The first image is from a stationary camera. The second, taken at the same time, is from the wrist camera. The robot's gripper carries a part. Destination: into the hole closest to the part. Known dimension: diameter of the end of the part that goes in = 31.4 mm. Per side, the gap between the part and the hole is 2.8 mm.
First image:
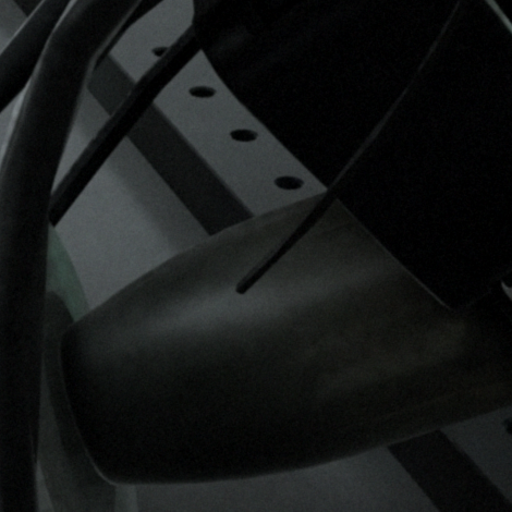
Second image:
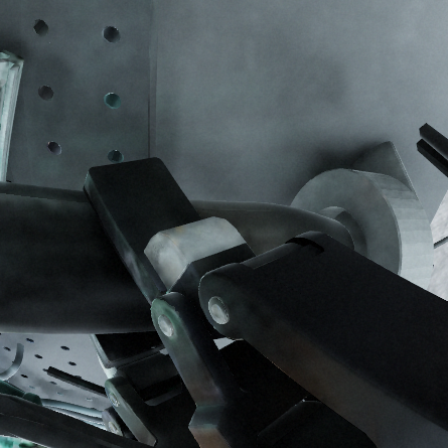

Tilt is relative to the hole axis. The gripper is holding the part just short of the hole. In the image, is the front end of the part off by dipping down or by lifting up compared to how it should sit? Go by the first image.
down

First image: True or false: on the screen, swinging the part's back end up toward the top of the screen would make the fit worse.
True

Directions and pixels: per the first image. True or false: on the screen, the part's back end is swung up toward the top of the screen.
True

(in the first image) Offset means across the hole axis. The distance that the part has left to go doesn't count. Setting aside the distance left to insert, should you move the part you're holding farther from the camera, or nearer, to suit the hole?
Farther
